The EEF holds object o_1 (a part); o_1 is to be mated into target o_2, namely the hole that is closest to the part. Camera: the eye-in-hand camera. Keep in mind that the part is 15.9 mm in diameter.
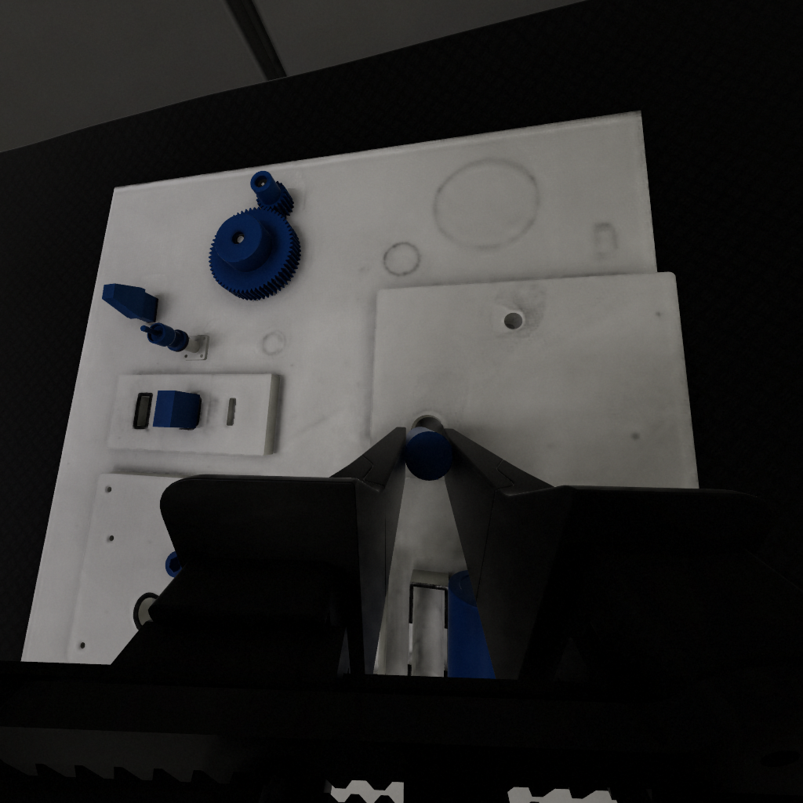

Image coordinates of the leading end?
(420, 442)
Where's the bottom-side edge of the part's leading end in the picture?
(420, 458)
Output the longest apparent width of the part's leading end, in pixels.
31
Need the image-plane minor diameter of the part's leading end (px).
31
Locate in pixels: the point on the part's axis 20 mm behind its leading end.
(422, 446)
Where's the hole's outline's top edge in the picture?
(427, 414)
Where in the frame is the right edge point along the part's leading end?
(435, 442)
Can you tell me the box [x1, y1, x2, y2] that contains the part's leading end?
[404, 426, 435, 458]
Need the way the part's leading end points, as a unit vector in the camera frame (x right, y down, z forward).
[0.01, 0.06, 1.00]
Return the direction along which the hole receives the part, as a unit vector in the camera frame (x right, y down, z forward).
[0.16, 0.13, 0.98]
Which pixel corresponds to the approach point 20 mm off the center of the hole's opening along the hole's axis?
(424, 430)
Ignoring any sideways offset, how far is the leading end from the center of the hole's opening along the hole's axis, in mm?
Can't tell exactly from nearly end-on: probably 0 to 5 mm. A side view would help.
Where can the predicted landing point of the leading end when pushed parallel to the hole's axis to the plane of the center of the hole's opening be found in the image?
(420, 442)
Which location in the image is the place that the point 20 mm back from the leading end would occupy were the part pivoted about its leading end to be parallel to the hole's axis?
(416, 443)
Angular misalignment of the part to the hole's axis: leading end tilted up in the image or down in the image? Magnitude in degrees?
4° up
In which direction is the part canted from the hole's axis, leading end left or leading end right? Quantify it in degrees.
8° left
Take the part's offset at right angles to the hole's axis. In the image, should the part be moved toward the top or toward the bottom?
Top
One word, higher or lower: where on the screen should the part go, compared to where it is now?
higher
